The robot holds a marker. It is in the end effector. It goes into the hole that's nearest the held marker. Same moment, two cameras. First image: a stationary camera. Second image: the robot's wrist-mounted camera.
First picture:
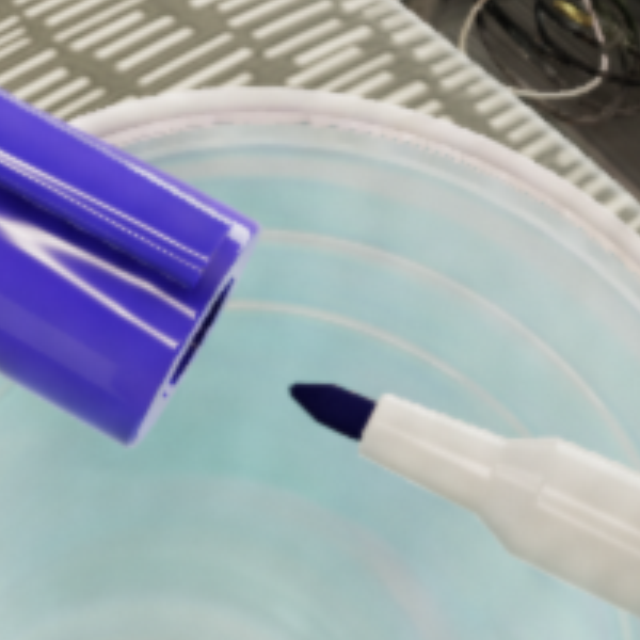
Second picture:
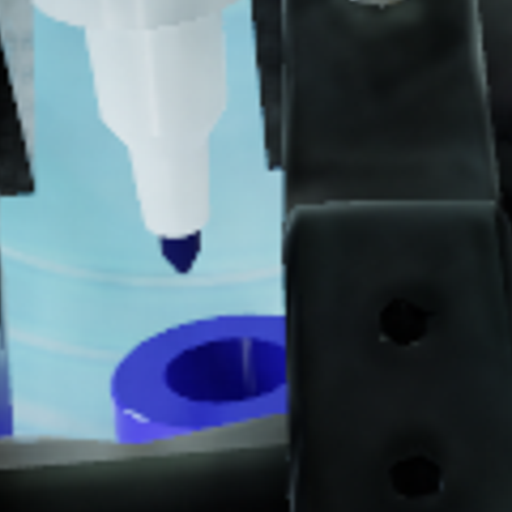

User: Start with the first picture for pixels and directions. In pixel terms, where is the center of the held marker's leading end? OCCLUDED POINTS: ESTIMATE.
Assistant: (288, 387)
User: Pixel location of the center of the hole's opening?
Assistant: (198, 334)
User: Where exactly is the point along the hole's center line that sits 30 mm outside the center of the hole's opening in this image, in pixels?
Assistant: (520, 520)
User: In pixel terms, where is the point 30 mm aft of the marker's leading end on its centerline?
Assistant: (615, 532)
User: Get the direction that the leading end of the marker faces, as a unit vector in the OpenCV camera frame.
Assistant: [-0.87, -0.40, 0.29]
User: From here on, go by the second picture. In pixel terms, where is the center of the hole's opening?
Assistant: (229, 371)
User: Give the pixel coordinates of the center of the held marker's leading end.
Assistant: (183, 273)
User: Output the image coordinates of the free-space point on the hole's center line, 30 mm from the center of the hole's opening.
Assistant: (204, 110)
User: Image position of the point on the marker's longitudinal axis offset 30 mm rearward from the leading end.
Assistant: (155, 42)
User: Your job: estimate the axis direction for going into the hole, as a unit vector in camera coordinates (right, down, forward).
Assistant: [0.09, 0.85, 0.52]
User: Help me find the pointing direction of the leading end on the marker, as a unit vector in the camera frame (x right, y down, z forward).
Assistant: [0.10, 0.74, 0.66]
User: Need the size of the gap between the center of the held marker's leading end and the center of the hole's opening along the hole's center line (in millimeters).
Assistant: 8.3 mm
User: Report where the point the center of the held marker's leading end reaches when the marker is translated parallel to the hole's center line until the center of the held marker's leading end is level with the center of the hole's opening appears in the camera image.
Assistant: (190, 341)
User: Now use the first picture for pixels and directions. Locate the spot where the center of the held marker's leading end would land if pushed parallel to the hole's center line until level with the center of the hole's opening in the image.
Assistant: (201, 338)
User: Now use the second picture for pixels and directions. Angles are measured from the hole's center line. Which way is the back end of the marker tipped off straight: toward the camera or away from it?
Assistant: The back end is tipped toward the camera.
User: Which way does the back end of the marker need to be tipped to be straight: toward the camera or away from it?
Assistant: The back end needs to be tipped away from the camera.
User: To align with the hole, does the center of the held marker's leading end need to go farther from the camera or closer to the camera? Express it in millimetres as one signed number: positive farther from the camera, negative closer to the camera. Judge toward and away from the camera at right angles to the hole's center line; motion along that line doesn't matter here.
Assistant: -4.8
